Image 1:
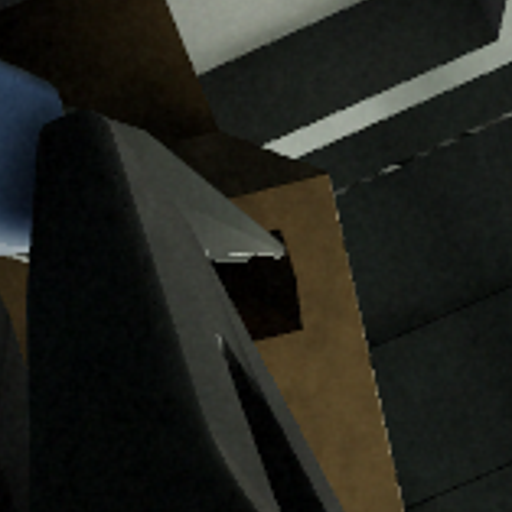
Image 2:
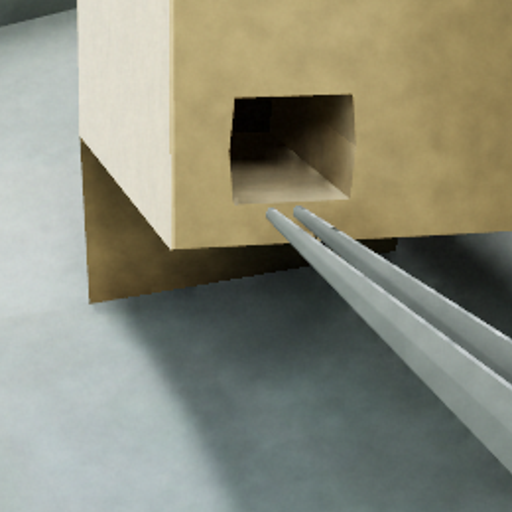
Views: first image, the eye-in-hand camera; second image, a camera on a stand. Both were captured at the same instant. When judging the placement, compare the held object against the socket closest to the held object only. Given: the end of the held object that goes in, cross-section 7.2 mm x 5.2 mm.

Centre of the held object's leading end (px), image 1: (264, 252)
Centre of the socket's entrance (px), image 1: (234, 293)
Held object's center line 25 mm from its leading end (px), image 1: (189, 228)
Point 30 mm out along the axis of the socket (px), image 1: (314, 352)
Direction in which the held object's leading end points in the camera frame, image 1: [0.35, 0.10, 0.93]
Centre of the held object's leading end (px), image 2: (282, 210)
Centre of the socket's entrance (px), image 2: (293, 149)
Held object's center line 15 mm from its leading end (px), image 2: (386, 295)
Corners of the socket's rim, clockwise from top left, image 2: (229, 97), (356, 93), (354, 198), (229, 205)
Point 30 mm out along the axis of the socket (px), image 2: (390, 229)
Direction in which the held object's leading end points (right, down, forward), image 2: [-0.61, -0.48, 0.63]
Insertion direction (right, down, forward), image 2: [-0.30, -0.25, 0.92]
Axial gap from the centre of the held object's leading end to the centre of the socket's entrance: 6 mm
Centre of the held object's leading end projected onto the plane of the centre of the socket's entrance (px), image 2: (266, 195)
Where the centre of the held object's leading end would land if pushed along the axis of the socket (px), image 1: (250, 243)
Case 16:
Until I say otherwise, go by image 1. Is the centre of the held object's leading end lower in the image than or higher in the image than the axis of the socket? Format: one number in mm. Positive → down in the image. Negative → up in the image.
-5
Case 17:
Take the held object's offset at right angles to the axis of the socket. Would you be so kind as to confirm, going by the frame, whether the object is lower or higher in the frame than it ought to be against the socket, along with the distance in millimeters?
Higher, 5 mm
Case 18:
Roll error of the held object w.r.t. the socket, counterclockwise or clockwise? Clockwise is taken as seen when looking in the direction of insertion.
Clockwise
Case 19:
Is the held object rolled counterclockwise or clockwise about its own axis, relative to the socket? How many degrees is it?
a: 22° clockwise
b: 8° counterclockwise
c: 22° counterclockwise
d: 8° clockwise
d
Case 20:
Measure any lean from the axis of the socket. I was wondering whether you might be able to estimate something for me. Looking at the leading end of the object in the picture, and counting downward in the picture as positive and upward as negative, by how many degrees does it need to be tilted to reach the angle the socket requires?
-11°
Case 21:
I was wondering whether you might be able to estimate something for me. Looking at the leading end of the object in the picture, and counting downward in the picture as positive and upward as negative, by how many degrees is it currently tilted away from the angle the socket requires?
+11°
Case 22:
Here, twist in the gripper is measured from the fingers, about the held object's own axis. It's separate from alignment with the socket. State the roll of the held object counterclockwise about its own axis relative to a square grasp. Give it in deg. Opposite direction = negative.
-16
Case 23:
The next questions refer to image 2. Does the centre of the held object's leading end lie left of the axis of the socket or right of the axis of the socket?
Left
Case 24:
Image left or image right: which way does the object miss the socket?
Image left
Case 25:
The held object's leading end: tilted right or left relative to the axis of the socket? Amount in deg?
22° left
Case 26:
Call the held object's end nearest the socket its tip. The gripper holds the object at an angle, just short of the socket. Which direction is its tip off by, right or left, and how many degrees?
Left, 22 degrees
